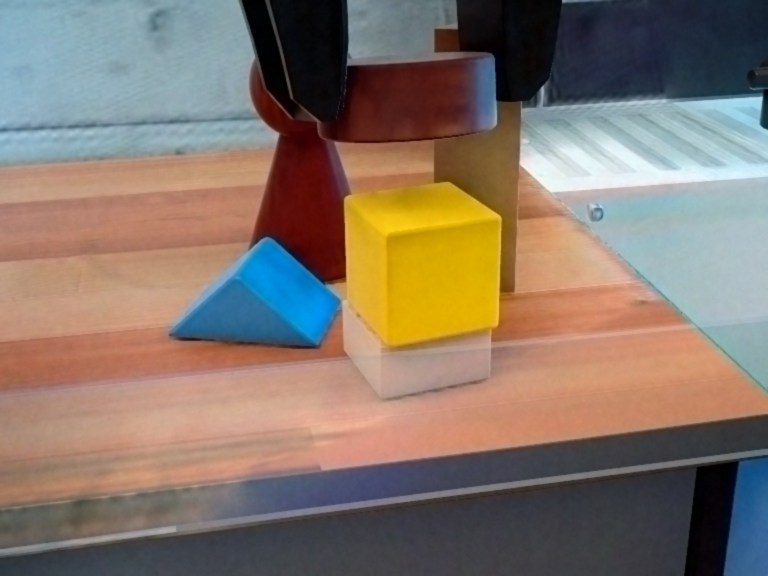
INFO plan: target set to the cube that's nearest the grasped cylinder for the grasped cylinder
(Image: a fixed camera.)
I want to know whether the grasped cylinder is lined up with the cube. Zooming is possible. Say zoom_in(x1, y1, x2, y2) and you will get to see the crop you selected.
zoom_in(280, 0, 580, 300)
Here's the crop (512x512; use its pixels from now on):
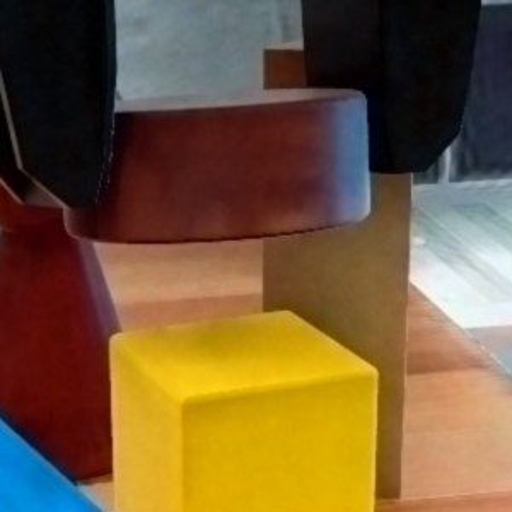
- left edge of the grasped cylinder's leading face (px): (65, 234)
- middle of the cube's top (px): (239, 349)
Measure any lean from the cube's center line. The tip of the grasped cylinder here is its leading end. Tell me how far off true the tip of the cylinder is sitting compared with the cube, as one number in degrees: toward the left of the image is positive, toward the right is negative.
-3°
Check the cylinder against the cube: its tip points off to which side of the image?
Right
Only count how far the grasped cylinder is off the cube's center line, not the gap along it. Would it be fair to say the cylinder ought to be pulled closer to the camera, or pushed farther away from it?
pulled
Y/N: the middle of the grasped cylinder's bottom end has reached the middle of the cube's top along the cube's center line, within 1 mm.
no
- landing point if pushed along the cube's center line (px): (218, 340)
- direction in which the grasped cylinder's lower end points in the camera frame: [0.06, 0.97, 0.25]
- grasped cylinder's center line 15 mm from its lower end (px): (211, 111)
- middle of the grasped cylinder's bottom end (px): (217, 225)
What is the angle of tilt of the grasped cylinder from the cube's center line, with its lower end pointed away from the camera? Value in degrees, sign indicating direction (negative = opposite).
-9
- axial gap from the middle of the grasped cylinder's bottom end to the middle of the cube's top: 16.3 mm
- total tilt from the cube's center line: 9°
